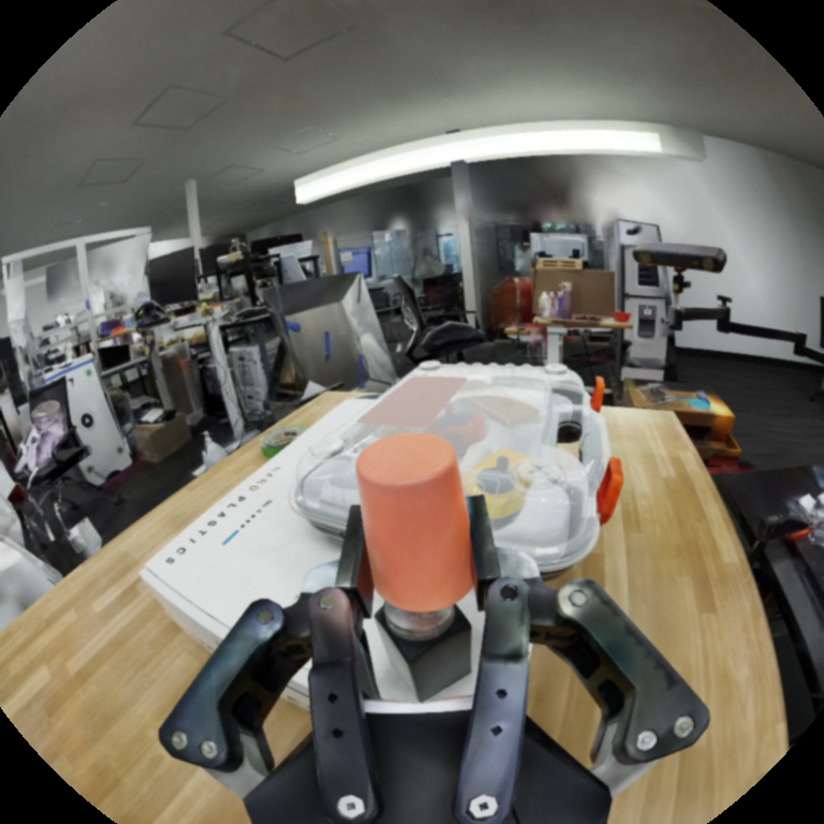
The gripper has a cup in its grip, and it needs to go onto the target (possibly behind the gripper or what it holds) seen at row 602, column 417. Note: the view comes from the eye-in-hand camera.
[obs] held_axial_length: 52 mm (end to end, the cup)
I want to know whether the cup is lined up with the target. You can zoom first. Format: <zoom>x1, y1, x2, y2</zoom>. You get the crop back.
<zoom>310, 420, 550, 660</zoom>
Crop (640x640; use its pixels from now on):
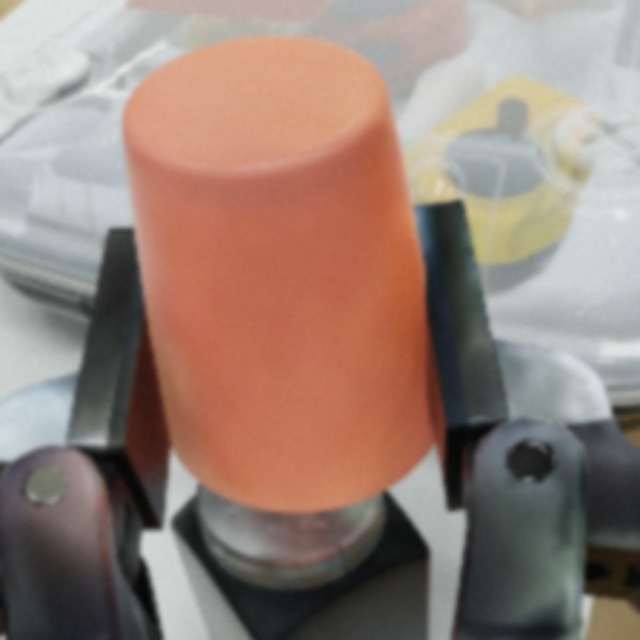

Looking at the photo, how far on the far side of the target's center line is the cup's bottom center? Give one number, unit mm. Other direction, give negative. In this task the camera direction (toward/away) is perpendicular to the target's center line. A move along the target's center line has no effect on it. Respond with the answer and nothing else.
-2.7

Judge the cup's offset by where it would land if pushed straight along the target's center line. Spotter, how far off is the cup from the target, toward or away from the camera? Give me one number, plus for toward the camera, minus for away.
+2.7 mm

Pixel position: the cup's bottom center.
(304, 401)

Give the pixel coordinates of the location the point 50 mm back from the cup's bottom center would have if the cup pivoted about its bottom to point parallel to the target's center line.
(264, 108)

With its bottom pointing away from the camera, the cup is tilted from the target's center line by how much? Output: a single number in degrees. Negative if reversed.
0

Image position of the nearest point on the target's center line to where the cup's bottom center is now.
(269, 393)

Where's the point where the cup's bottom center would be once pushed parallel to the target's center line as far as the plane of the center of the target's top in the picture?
(317, 494)

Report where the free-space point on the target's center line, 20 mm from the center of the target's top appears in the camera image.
(272, 410)

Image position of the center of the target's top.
(285, 485)

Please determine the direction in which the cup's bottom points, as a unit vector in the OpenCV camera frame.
[0.13, 0.91, 0.39]

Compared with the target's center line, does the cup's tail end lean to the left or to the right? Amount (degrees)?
left, 1°

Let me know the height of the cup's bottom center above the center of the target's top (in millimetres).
23.9 mm
